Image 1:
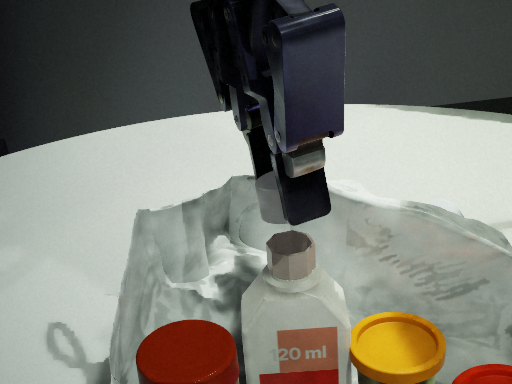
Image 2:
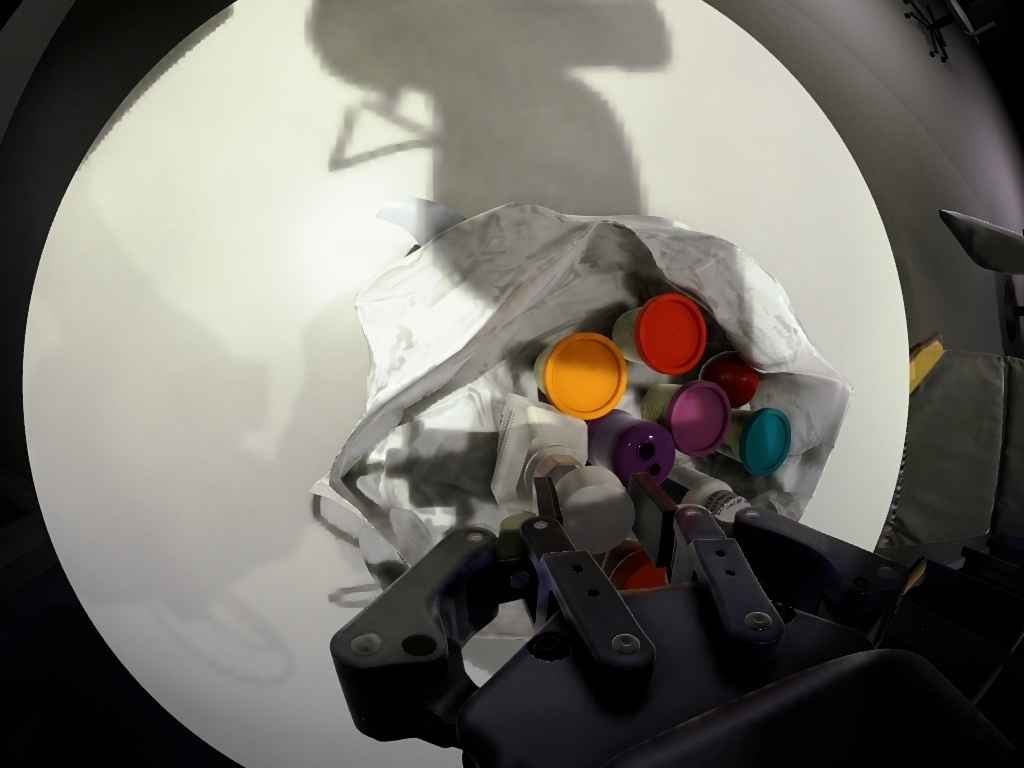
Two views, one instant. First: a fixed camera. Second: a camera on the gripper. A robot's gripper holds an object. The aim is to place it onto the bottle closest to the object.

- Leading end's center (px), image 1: (291, 210)
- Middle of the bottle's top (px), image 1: (290, 242)
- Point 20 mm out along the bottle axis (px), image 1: (288, 208)
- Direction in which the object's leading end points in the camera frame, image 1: [0.20, 0.92, 0.35]
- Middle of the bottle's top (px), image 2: (567, 487)
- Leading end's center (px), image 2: (587, 500)
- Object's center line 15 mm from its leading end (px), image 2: (595, 517)
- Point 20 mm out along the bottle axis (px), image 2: (582, 502)
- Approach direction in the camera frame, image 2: [-0.19, -0.08, 0.98]
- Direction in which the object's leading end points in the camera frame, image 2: [-0.02, -0.16, 0.99]
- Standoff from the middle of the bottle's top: 20 mm
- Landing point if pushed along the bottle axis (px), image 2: (572, 486)
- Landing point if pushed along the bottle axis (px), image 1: (293, 244)
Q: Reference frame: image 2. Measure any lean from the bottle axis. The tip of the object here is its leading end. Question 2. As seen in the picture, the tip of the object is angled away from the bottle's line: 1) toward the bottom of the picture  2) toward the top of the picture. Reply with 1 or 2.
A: 2
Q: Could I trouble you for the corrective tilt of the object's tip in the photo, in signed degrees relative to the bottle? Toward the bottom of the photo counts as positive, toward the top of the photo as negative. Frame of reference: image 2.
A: +5°
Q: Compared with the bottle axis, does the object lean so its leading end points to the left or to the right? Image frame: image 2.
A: Right
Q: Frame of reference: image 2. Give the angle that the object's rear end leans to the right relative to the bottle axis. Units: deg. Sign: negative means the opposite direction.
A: -10
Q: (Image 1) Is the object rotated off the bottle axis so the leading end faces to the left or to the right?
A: Right
